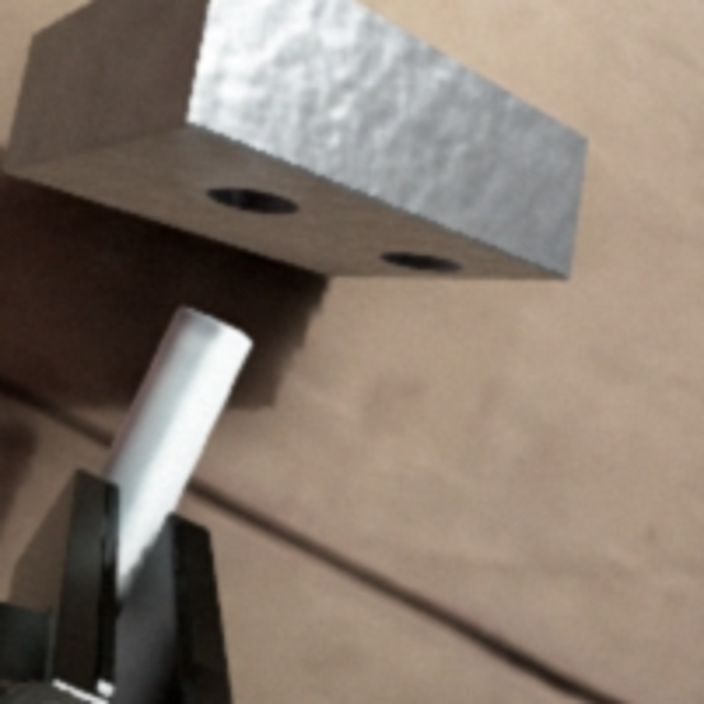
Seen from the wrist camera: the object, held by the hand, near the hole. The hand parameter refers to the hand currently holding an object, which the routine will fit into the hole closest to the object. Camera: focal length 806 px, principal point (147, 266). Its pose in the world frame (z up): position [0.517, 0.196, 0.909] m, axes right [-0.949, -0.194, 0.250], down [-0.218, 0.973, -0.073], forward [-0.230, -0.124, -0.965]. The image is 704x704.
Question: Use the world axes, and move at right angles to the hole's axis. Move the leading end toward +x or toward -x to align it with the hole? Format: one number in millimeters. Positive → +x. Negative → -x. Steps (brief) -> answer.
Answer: Move to the right ≈ 2.1 mm, along [-0.94, 0.00, 0.33]
Move away from the viewer ≈ -4.4 mm, along [-0.33, 0.00, -0.94]
x: 2.1 × -0.94 + -4.4 × -0.33 = -0.5 mm
Answer: -0.5

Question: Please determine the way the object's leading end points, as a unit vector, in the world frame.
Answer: [-0.24, -0.97, 0.07]

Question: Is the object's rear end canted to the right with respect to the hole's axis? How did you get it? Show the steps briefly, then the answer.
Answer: Leading end at (215, 323)
30 mm back along its center line: (128, 507)
If it were straight, that would be at (178, 524)
The difference has a component of 52.0 px to the left
At about 6.82 px/mm, that's 52.0 / 6.82 = 7.6 mm
Its rear end leans asin(7.6 / 30) = 15° that way, so its leading end points to the right
Answer: No

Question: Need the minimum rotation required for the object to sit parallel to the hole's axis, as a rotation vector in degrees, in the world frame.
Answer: [4, 0, 14]

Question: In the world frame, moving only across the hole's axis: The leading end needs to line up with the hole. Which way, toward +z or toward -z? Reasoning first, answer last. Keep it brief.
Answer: Move to the right ≈ 2.1 mm, along [-0.94, 0.00, 0.33]
Move away from the viewer ≈ -4.4 mm, along [-0.33, 0.00, -0.94]
z: 2.1 × 0.33 + -4.4 × -0.94 = 4.8 mm
Answer: +z

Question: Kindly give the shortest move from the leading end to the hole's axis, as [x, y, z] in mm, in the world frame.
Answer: [-0.5, 0.0, 4.9]

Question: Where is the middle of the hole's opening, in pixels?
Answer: (252, 201)

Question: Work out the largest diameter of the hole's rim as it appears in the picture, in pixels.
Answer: 95

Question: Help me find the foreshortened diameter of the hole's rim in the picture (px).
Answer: 21

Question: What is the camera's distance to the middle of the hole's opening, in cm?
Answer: 12.1 cm

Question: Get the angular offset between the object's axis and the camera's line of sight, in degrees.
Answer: 85

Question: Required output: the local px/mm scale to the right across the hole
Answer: 6.8

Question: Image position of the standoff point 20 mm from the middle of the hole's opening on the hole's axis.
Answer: (228, 334)

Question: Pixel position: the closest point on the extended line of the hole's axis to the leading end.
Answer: (230, 324)

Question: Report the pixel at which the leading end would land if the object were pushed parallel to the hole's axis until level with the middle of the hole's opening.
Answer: (237, 205)
